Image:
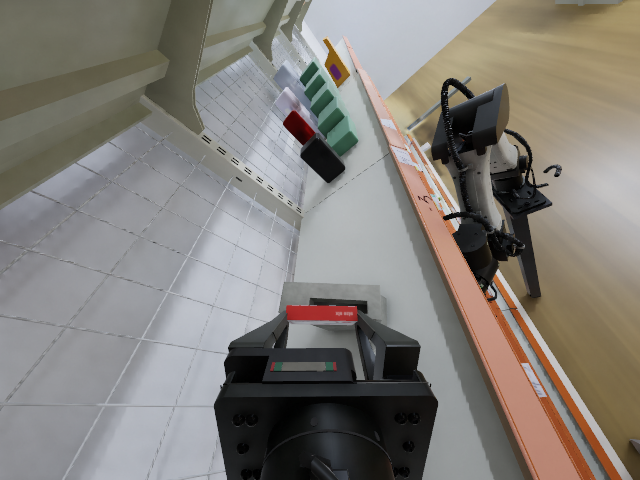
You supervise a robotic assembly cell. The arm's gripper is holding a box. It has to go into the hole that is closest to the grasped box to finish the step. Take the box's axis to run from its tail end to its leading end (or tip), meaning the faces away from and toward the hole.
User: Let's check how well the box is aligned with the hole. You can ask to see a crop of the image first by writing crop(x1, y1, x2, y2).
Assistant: crop(230, 240, 390, 400)
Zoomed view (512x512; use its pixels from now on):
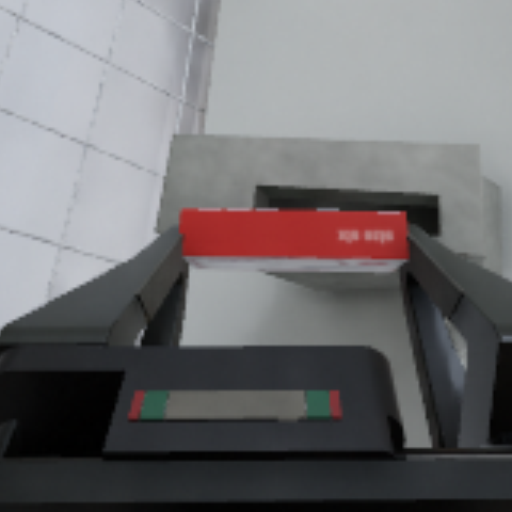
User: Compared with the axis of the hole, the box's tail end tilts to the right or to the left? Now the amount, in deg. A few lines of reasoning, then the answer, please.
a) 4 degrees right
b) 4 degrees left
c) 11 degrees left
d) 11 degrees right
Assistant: Leading end at [293, 250]
30 mm back along its center line: [293, 236]
If it were straight, that would be at [274, 236]
The difference has a component of 18.3 px to the right
At about 3.32 px/mm, that's 18.3 / 3.32 = 5.5 mm
Its tail end leans asin(5.5 / 30) = 11° that way, so its leading end points to the left
Answer: d
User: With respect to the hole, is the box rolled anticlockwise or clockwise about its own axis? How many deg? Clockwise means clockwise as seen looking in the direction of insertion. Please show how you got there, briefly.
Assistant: Across its leading end, its midline runs from [196, 248] to [391, 251]
Matched to the hole, that would run from [197, 240] to [391, 259]
So it's rolled about 4° anticlockwise
Answer: anticlockwise, 4 degrees
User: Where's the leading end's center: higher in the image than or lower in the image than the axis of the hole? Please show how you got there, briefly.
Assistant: Leading end at [293, 250], hole at [343, 209]
Gap along the axis ≈ 7.2 mm
Pushed straight in, it lands at [297, 253]
Its miss has a component of 42.4 px toward the bottom of the picture
Scale that way ≈ 3.01 px/mm
Offset = 42.4 / 3.01 = 14.1 mm
Answer: lower
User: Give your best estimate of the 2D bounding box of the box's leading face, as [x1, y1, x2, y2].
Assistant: [194, 228, 392, 272]
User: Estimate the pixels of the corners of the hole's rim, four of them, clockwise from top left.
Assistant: [255, 184], [439, 194], [440, 236], [250, 223]
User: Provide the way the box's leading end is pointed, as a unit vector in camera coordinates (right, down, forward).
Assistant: [0.01, 0.48, 0.88]
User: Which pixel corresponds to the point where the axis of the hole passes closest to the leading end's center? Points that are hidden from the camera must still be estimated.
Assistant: [341, 205]
